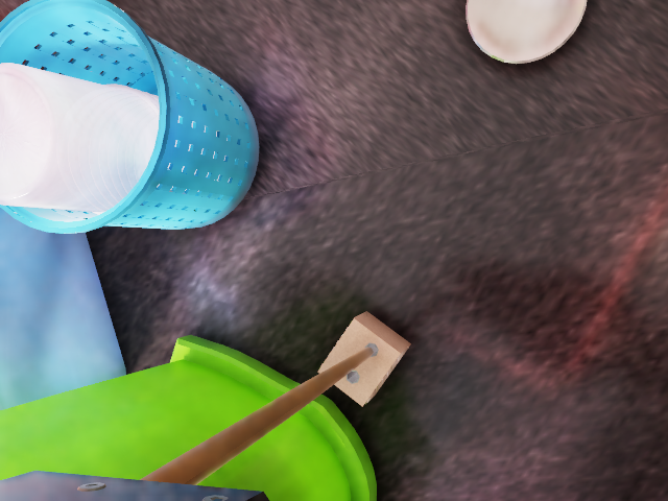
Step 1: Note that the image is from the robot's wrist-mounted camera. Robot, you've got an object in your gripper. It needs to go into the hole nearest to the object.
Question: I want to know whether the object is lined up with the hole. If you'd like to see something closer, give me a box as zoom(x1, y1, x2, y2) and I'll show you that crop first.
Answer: zoom(300, 310, 410, 420)
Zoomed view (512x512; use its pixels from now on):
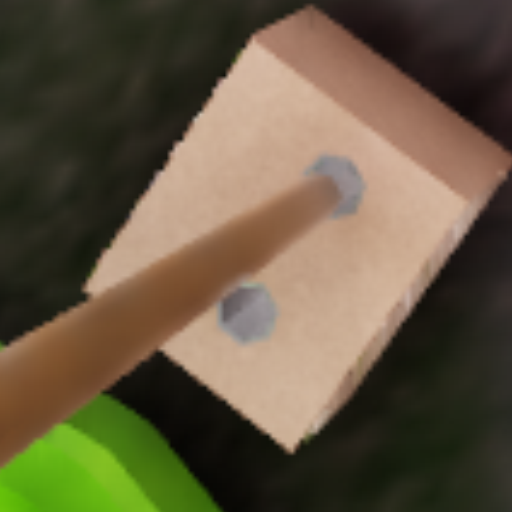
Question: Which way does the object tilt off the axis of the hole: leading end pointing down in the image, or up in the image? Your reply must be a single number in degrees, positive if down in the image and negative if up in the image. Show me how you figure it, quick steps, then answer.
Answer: Leading end at (319, 195)
50 mm back along its center line: (190, 280)
If it were straight, that would be at (170, 305)
The difference has a component of 26.5 px up in the image
At about 12.08 px/mm, that's 26.5 / 12.08 = 2.2 mm
Its rear end leans asin(2.2 / 50) = 3° that way, so its leading end points down in the image
Answer: 3
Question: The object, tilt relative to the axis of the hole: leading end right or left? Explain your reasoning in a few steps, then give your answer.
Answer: Leading end at (319, 195)
50 mm back along its center line: (190, 280)
If it were straight, that would be at (170, 305)
The difference has a component of 19.3 px right
At about 11.59 px/mm, that's 19.3 / 11.59 = 1.7 mm
Its rear end leans asin(1.7 / 50) = 2° that way, so its leading end points left
Answer: left
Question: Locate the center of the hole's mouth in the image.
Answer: (333, 186)
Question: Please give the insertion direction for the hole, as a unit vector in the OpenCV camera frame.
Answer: [0.29, -0.04, 0.95]
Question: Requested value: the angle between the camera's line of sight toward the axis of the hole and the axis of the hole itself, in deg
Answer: 17
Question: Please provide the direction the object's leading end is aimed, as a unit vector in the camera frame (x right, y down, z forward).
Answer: [0.26, 0.00, 0.97]
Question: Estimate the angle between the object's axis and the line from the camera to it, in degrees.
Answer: 15
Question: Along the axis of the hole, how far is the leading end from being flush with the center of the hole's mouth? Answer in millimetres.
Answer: 0.4 mm
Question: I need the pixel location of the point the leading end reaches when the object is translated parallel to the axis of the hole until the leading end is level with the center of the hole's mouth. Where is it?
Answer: (319, 194)
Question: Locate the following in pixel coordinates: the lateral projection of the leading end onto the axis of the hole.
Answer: (332, 187)
